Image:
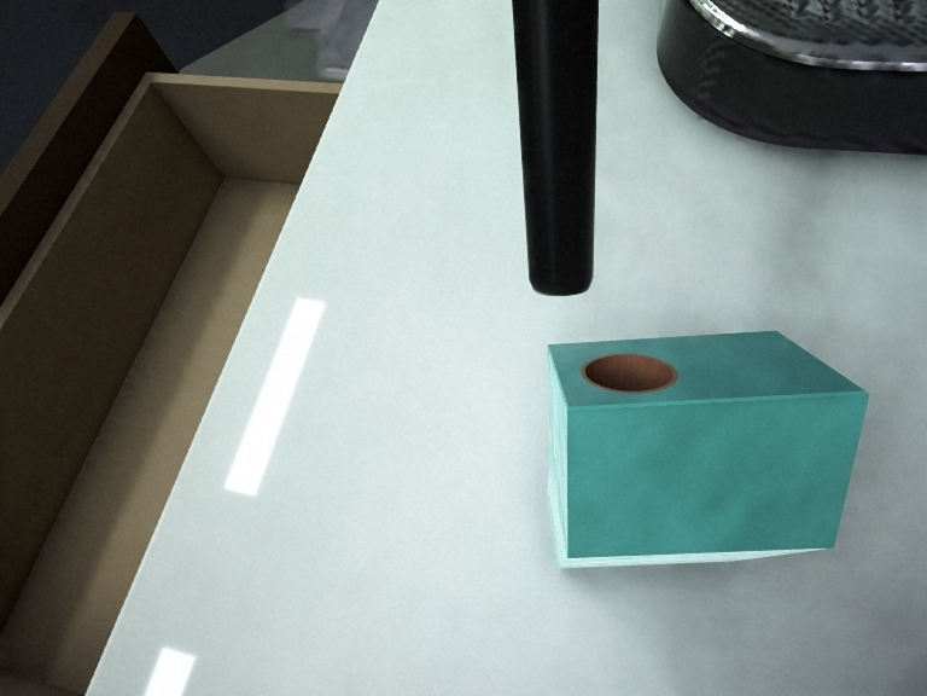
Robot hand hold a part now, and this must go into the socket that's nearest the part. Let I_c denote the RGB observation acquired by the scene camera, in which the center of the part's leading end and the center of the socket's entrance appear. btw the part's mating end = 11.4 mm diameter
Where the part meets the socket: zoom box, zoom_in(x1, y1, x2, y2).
zoom_in(290, 0, 810, 520)
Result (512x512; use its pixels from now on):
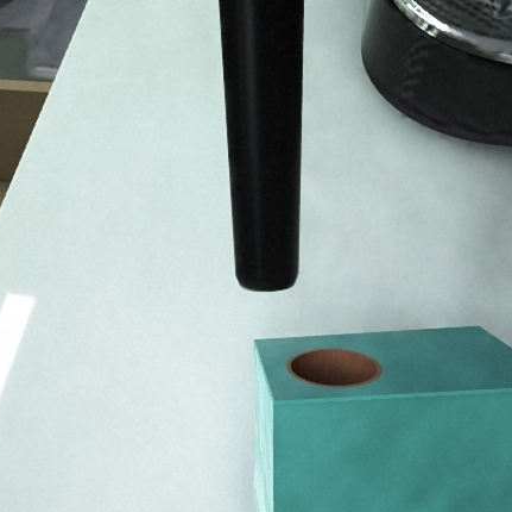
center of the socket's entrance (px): [333, 366]
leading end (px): [267, 289]
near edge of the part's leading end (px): [265, 298]
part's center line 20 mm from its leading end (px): [264, 171]
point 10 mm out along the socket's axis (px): [335, 317]
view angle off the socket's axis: 65 degrees
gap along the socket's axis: 16.8 mm
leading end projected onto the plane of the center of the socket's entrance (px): [268, 375]
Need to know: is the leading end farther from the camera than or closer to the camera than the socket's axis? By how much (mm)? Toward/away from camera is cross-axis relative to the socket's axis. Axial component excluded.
4.7 mm closer
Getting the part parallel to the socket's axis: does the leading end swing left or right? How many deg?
1 degree left
